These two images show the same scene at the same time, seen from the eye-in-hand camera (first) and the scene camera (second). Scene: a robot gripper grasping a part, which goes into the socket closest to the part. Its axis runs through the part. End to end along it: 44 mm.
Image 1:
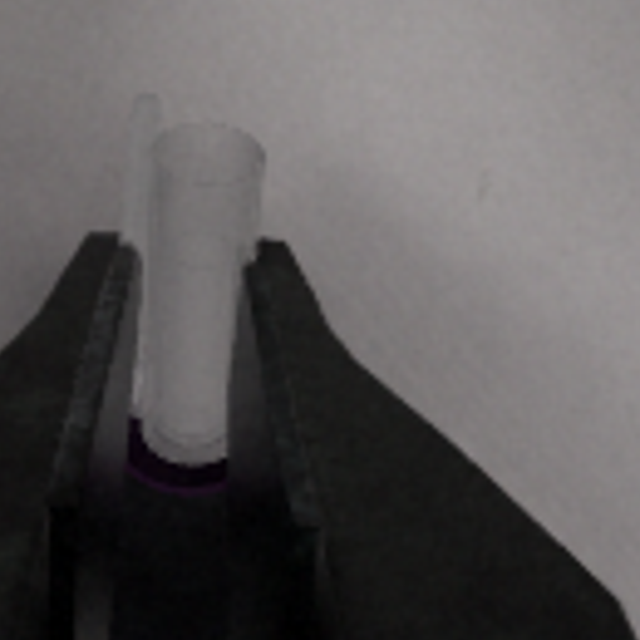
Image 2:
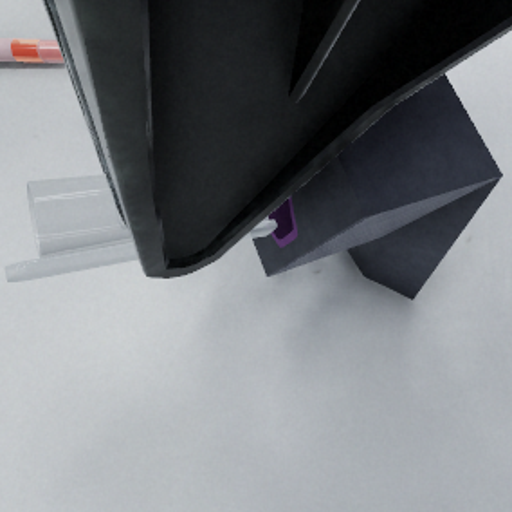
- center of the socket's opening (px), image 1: (172, 441)
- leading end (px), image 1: (177, 425)
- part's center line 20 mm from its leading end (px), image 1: (184, 295)
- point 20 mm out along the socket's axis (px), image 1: (177, 304)
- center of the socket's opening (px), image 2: (269, 194)
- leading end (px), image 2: (259, 197)
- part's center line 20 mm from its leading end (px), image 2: (164, 211)
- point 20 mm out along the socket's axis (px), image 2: (175, 216)
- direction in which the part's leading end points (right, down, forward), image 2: [0.81, -0.14, 0.56]
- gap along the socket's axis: 2.0 mm
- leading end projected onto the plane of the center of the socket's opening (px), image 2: (267, 195)
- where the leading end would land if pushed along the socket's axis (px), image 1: (176, 438)

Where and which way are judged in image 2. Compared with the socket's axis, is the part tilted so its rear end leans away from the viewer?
no

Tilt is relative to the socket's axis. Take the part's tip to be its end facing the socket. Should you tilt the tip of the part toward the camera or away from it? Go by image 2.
toward

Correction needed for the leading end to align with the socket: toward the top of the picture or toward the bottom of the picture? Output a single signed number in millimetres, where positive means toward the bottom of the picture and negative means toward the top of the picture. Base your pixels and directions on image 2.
0.0

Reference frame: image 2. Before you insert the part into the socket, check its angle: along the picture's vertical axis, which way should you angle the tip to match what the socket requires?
Up

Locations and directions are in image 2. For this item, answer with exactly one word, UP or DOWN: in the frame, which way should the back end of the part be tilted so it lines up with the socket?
DOWN
